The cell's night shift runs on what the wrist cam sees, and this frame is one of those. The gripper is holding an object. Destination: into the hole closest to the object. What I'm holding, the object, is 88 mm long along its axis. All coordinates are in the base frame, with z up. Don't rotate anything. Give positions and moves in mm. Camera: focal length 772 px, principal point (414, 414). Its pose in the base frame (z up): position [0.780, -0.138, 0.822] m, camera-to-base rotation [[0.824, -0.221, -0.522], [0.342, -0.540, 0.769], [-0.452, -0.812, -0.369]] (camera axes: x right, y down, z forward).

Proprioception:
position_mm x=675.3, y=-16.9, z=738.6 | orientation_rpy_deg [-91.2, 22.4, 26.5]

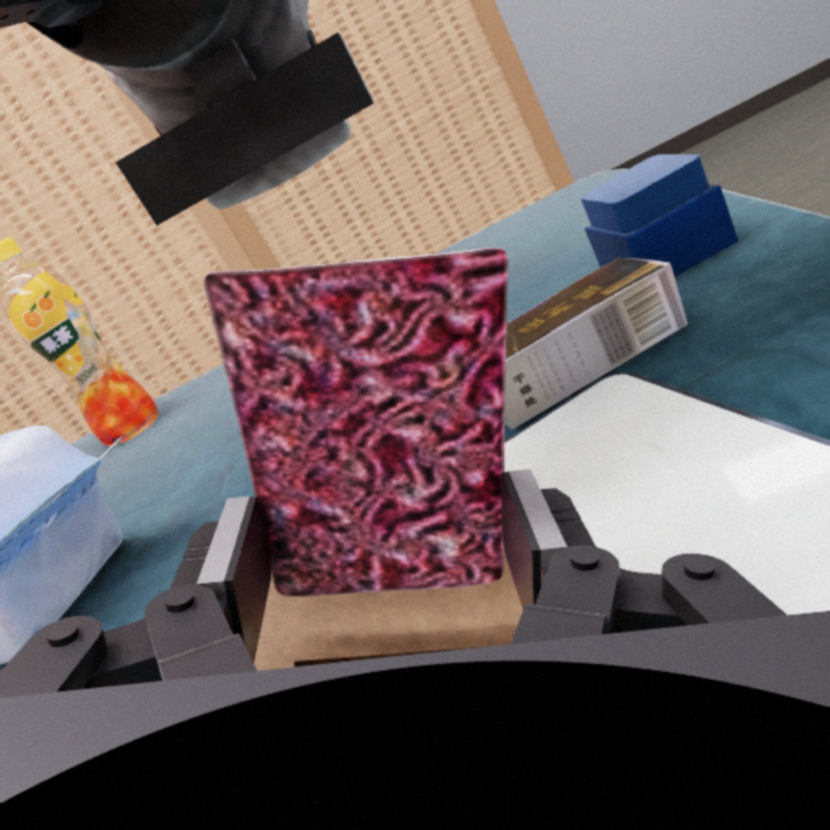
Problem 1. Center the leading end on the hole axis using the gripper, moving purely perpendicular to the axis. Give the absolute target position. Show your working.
Now at x=675.3, y=-16.9, z=738.6
Move by x=9.7, y=-10.7, z=-4.7
x: 675.3 + 9.7 = 685.0
y: -16.9 - 10.7 = -27.6
z: 738.6 - 4.7 = 733.9
So: x=685.0, y=-27.6, z=733.9
